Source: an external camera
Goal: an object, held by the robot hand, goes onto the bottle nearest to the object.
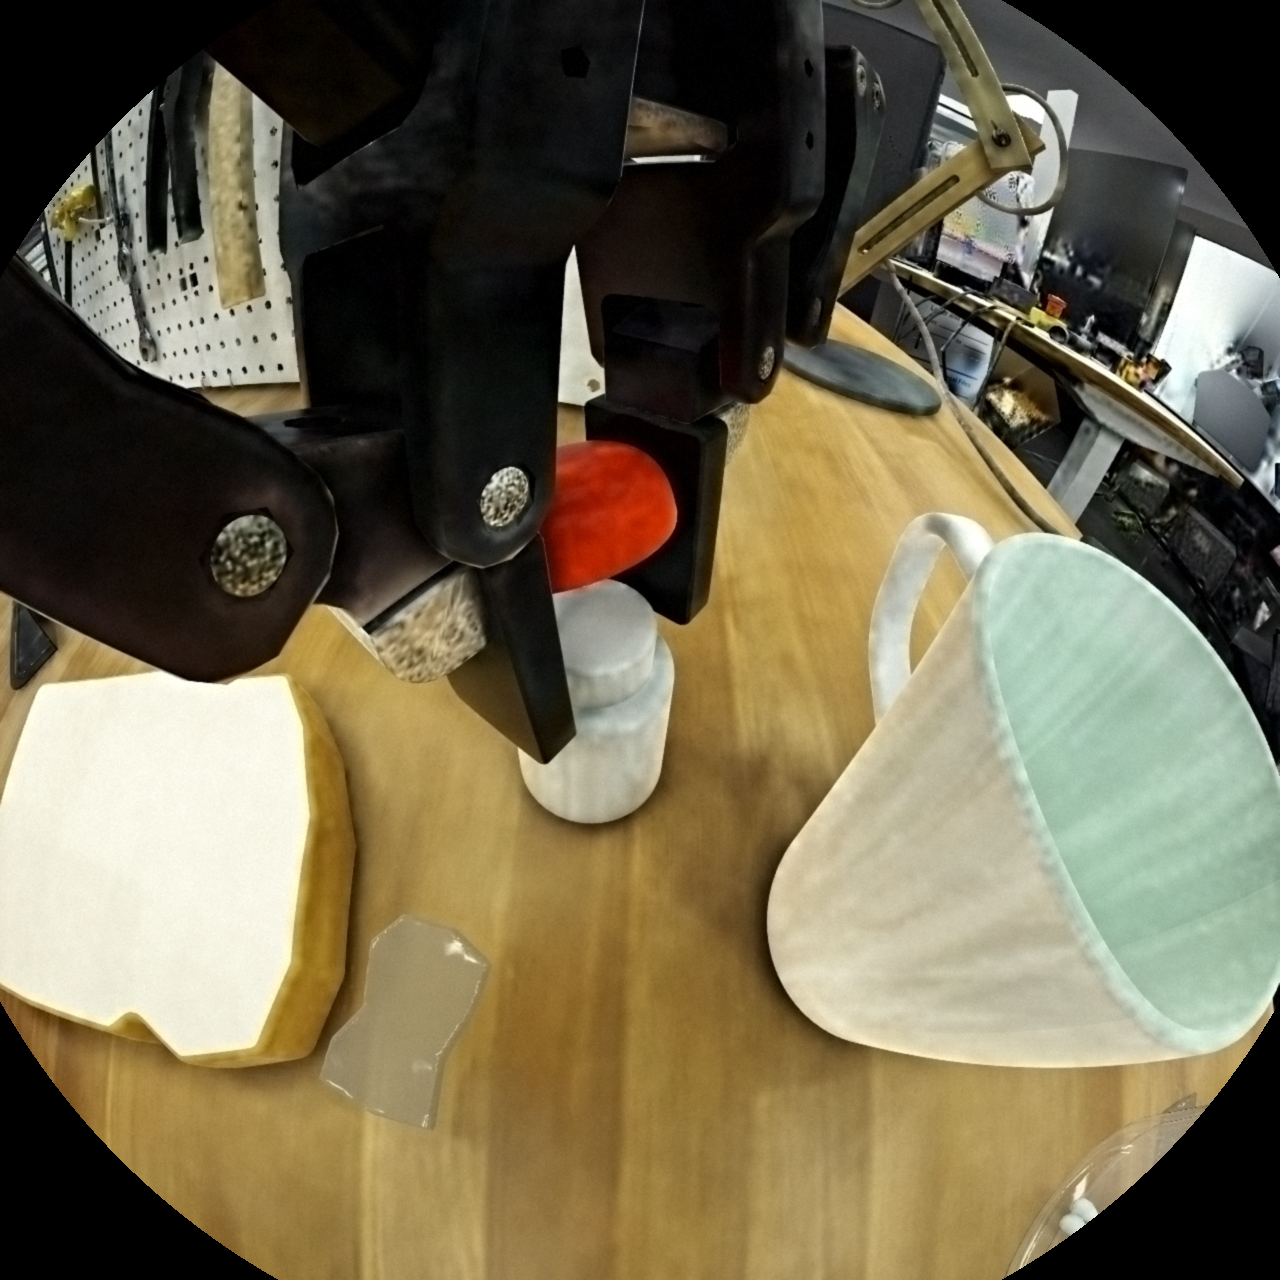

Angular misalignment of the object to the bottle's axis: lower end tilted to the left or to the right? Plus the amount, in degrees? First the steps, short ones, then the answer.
Lower end at [573, 537]
10 mm back along its center line: [553, 472]
If it were straight, that would be at [573, 477]
The difference has a component of 20.3 px to the left
At about 7.67 px/mm, that's 20.3 / 7.67 = 2.6 mm
Its top leans asin(2.6 / 10) = 15° that way, so its lower end points to the right
So: 15 deg right

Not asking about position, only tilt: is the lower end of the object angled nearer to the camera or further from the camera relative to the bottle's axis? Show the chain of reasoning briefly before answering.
If it were straight, the object would be seen about 52° from end-on
It's seen about 66° from end-on
Its top leans 66 - 52 = 14° further from the camera, so its lower end points nearer to the camera
So: Nearer

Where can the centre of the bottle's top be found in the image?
[591, 620]

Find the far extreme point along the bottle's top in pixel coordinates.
[591, 574]

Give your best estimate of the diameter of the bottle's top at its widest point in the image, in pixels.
133

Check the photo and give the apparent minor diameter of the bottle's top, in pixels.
99

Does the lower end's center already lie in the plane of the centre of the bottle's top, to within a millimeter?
No

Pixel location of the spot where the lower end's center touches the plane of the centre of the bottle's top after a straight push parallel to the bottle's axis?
[574, 619]

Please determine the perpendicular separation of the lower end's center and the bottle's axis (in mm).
2.8
